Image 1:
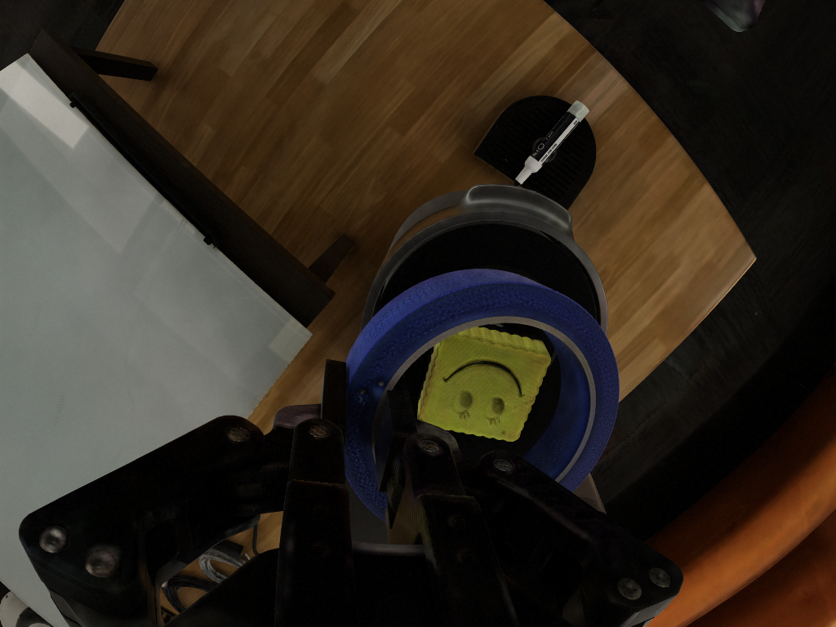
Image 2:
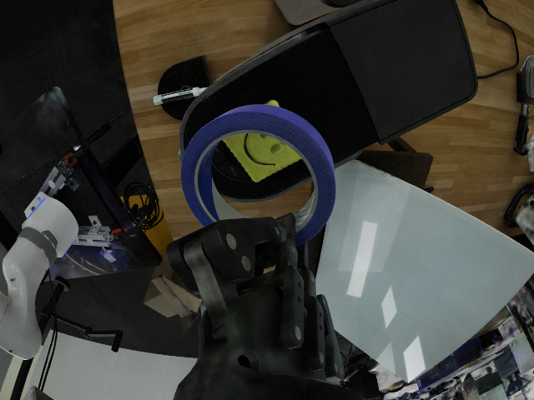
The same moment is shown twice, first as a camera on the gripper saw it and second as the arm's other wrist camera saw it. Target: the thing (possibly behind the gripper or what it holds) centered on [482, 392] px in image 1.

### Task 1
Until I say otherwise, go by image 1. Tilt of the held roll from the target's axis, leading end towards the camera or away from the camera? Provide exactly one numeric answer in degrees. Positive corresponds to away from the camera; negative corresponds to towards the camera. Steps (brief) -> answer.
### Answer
Leading end at (472, 401)
20 mm back along its center line: (488, 426)
If it were straight, that would be at (476, 431)
The difference has a component of 2.8 px towards the camera
At about 2.27 px/mm, that's 2.8 / 2.27 = 1.2 mm
Its tail end leans asin(1.2 / 20) = 3° that way, so its leading end points away from the camera
Final answer: 3
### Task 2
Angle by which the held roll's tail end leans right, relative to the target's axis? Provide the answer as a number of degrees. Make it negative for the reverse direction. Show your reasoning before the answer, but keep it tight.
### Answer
Leading end at (472, 401)
20 mm back along its center line: (488, 426)
If it were straight, that would be at (476, 431)
The difference has a component of 12.7 px right
At about 2.88 px/mm, that's 12.7 / 2.88 = 4.4 mm
Its tail end leans asin(4.4 / 20) = 13° that way, so its leading end points left
Final answer: 13
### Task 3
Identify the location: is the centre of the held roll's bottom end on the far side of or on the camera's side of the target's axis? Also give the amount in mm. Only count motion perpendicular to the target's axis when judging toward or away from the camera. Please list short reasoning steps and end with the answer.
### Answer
Image 1: leading end at (472, 401), target at (482, 392)
Image 2: leading end at (261, 175), target at (264, 146)
Let g be the gap along the axis, d the offset away from image 1's camera, and s the offset to the right in image 1
s ≈ -5.0 mm
In image 1 it looks 2.7 mm out along the axis: 0.53 g + 0.85 d + 0.02 s = 2.7
In image 2 it looks 21.3 mm out along the axis: 0.39 g - 0.75 d - 0.54 s = 21.3
Solving: g = 24.6 mm, d = -12.0 mm
Final answer: 12.0 mm to the camera's side
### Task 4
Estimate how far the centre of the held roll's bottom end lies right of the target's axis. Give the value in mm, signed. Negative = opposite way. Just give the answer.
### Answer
-5.0
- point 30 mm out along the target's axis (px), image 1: (490, 431)
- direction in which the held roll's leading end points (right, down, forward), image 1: [-0.17, -0.26, 0.95]
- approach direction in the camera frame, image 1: [0.04, -0.36, 0.93]
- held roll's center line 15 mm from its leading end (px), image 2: (256, 185)
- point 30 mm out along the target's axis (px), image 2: (265, 163)
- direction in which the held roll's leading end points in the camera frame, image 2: [0.20, -0.50, 0.84]
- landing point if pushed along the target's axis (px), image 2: (261, 160)
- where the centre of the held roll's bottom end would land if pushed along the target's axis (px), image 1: (468, 370)
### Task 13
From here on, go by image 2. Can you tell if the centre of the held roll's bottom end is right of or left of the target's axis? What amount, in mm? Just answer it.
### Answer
2.7 mm left
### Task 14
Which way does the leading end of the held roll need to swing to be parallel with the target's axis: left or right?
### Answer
left
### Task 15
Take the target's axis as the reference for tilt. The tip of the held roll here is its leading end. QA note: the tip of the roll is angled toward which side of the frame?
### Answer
Right
